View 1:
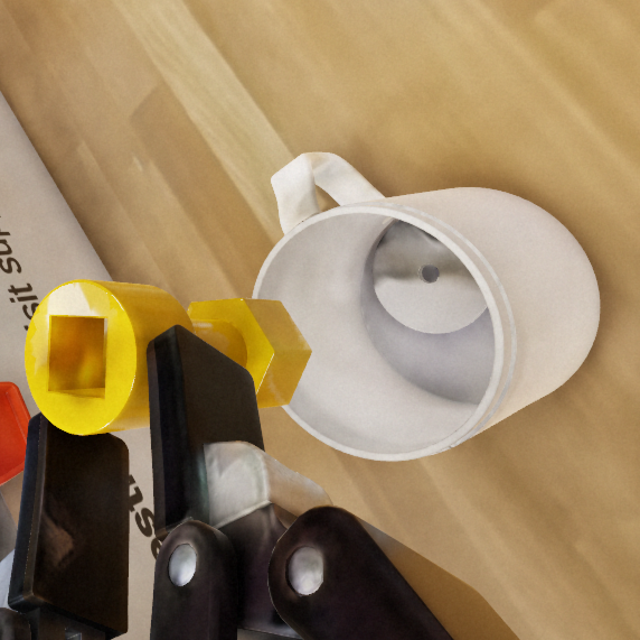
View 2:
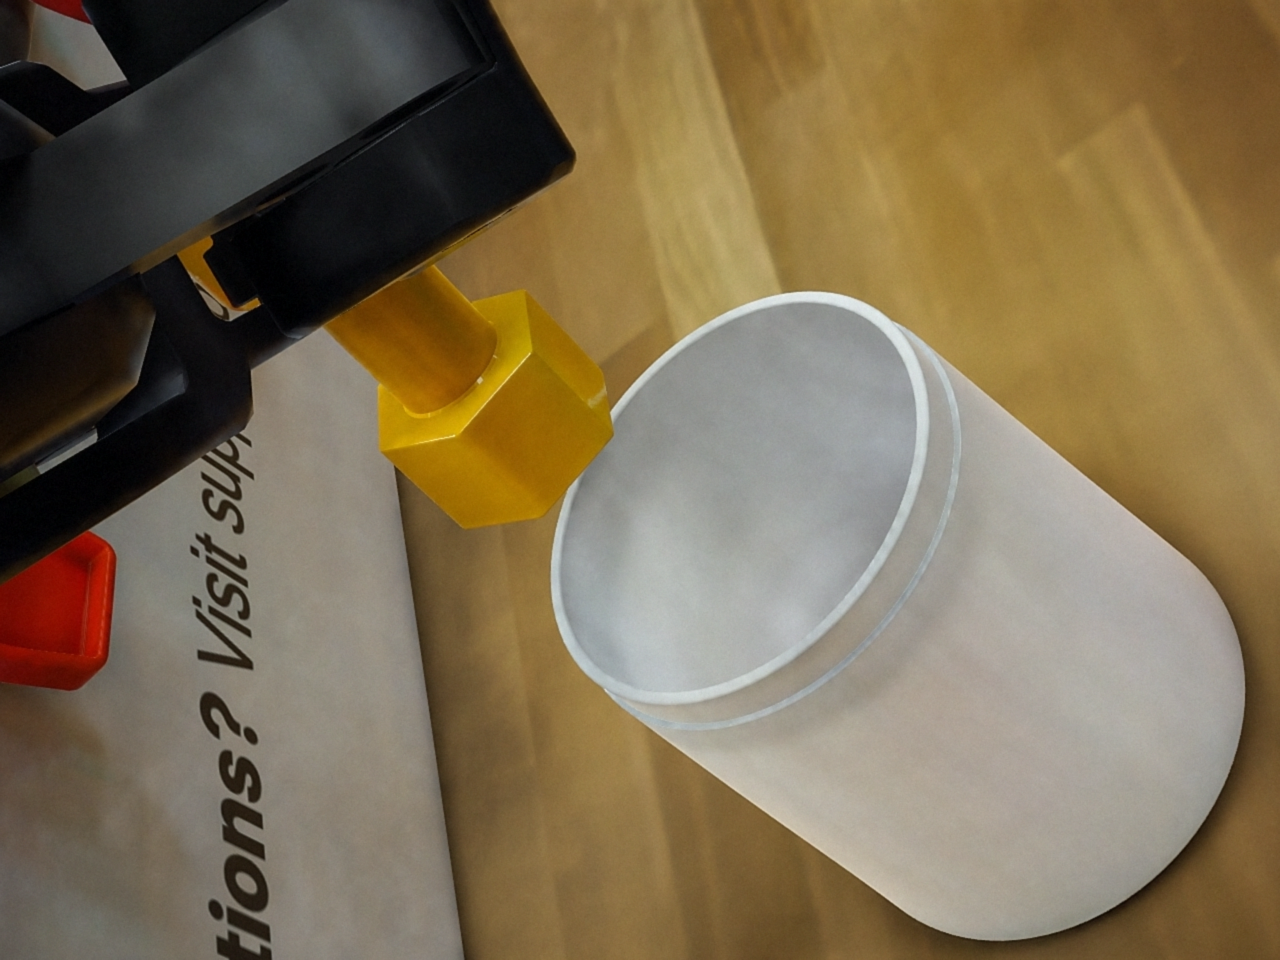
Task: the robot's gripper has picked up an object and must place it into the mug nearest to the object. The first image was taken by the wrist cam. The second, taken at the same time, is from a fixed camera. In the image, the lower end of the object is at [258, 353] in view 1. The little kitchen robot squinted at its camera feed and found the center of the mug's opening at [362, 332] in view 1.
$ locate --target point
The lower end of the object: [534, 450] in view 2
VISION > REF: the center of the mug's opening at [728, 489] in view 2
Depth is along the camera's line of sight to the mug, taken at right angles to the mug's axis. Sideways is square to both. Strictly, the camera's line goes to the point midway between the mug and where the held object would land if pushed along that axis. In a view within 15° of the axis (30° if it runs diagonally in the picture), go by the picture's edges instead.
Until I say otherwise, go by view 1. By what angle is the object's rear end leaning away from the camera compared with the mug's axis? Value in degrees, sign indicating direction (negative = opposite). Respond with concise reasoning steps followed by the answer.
Leading end at [258, 353]
50 mm back along its center line: [131, 355]
If it were straight, that would be at [130, 389]
The difference has a component of 9.6 px closer to the camera
At about 3.76 px/mm, that's 9.6 / 3.76 = 2.6 mm
Its rear end leans asin(2.6 / 50) = 3° that way, so its leading end points farther from the camera
Answer: -3
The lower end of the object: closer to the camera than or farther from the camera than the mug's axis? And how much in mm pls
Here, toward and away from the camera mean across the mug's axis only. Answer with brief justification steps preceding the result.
View 1: leading end at [258, 353], mug at [362, 332]
View 2: leading end at [534, 450], mug at [728, 489]
Let g be the gap along the axis, d the offset away from view 1's camera, and s the offset downward in view 1
s ≈ -2.2 mm
In view 1 it looks 24.7 mm out along the axis: 0.42 g + 0.91 d + 0.01 s = 24.7
In view 2 it looks 23.8 mm out along the axis: 0.76 g + 0.43 d - 0.49 s = 23.8
Solving: g = 19.7 mm, d = 18.1 mm
Answer: Farther, 18.1 mm
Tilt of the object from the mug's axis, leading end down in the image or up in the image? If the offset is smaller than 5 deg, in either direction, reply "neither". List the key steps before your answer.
Leading end at [258, 353]
50 mm back along its center line: [131, 355]
If it were straight, that would be at [130, 389]
The difference has a component of 31.9 px up in the image
At about 5.1 px/mm, that's 31.9 / 5.1 = 6.3 mm
Its rear end leans asin(6.3 / 50) = 7° that way, so its leading end points down in the image
Answer: Down
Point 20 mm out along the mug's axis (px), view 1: [326, 343]
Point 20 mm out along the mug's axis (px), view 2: [637, 417]
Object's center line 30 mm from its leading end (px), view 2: [393, 309]
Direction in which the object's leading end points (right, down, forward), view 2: [0.57, 0.59, 0.57]
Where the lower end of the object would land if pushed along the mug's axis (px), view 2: [625, 517]
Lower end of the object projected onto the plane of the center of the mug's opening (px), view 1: [296, 342]
